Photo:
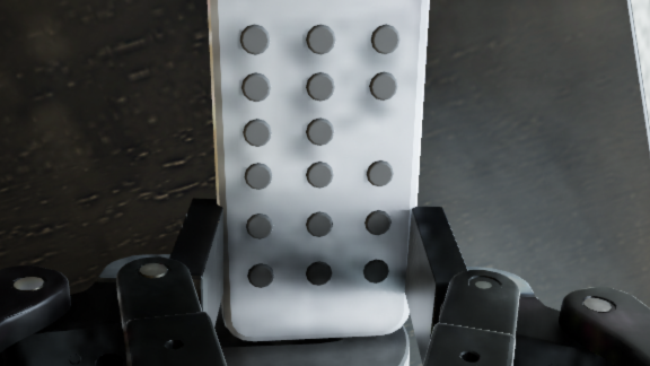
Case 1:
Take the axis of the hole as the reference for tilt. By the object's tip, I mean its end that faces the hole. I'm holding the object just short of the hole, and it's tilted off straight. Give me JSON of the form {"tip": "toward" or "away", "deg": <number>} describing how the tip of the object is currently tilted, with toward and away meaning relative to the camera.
{"tip": "away", "deg": 4.1}

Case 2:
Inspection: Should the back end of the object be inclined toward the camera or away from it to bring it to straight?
The back end should be inclined 4.1° away from the camera.

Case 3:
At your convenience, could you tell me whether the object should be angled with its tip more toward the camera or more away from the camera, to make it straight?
Toward

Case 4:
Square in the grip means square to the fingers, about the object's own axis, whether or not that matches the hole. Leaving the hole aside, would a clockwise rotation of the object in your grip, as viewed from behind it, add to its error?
No

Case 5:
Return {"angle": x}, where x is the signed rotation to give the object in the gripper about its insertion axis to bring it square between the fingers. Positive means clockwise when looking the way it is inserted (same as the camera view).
{"angle": 4.9}

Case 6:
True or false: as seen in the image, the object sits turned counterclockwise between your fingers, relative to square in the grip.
True

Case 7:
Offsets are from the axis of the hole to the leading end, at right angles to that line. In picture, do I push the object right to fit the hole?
No
